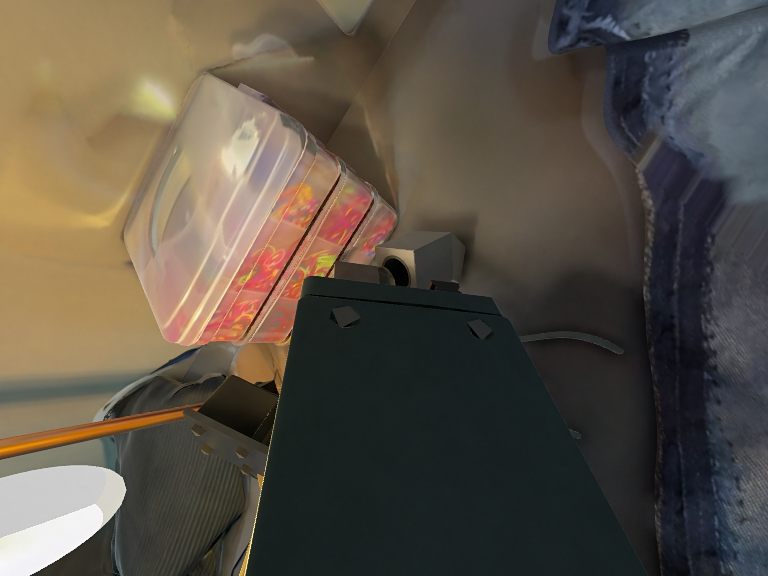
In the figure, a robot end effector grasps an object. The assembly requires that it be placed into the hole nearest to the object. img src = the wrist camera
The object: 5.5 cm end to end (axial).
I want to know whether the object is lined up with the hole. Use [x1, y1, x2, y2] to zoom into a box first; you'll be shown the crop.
[340, 240, 440, 340]
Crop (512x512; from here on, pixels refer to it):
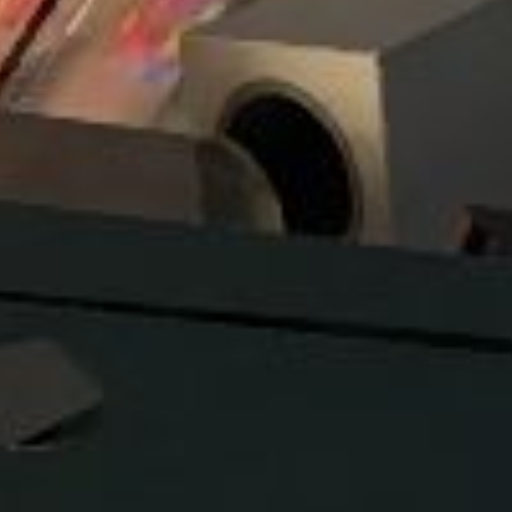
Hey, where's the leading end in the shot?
[225, 212]
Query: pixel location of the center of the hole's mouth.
[285, 179]
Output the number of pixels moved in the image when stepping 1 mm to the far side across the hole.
5.7
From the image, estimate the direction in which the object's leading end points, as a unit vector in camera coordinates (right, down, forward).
[0.66, -0.38, 0.64]
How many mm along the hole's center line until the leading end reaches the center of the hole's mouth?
6.7 mm
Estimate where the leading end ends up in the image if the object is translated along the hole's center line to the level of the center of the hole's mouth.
[259, 193]
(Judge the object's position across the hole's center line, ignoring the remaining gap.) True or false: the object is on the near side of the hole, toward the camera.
False
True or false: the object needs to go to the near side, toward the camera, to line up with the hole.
True
